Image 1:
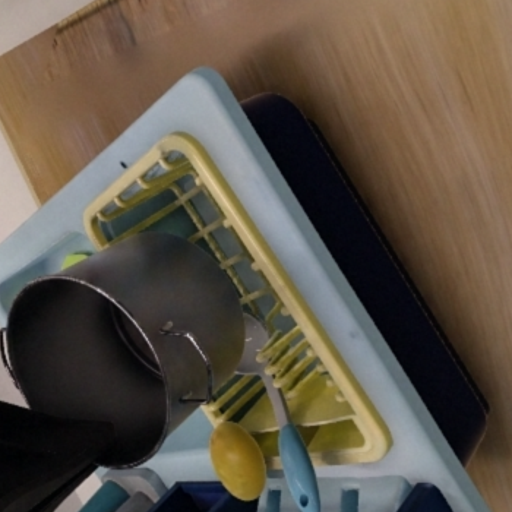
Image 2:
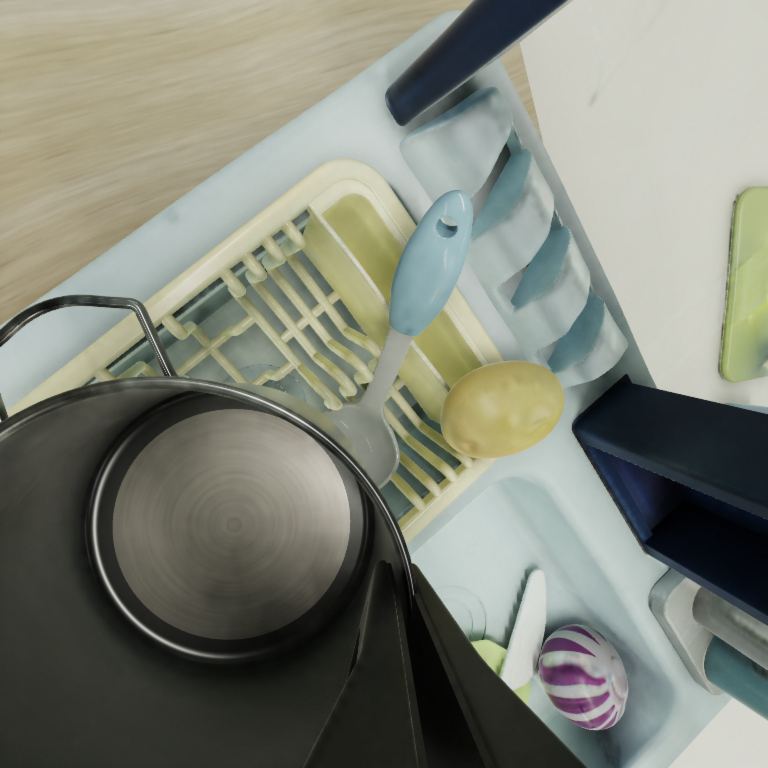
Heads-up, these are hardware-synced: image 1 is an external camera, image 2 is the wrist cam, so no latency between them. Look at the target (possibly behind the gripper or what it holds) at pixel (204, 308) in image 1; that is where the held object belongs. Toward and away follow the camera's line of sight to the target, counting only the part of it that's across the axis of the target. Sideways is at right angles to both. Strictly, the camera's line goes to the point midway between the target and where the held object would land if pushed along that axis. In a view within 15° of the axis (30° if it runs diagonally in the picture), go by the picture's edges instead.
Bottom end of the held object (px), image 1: [173, 311]
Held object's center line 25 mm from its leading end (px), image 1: [144, 330]
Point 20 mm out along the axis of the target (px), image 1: [179, 328]
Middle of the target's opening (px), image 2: [245, 480]
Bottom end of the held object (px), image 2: [234, 524]
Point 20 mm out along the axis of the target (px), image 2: [249, 504]
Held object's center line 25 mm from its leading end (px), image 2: [217, 550]
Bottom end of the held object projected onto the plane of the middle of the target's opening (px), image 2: [232, 504]
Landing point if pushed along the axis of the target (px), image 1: [192, 296]

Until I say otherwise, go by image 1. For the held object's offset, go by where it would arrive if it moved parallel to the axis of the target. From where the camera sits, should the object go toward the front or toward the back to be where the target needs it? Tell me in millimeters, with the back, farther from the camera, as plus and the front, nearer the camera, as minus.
-2.5 mm

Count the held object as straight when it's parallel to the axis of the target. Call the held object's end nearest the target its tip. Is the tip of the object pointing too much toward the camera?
No

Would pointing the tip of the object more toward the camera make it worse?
No

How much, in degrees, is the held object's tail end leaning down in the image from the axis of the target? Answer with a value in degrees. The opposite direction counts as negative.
-1

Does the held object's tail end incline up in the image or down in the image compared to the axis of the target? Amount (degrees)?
1° up

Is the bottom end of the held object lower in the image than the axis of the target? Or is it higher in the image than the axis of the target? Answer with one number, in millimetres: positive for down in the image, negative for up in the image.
-9.3

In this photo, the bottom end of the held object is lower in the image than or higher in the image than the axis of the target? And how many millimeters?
9.3 mm higher

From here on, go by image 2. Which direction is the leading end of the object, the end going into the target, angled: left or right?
right

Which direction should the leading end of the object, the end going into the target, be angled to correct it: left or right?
left

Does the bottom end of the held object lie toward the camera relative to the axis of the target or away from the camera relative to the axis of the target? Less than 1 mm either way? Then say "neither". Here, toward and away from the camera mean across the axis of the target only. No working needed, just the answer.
Away

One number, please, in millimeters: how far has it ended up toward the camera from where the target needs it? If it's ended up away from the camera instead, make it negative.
-8.0 mm
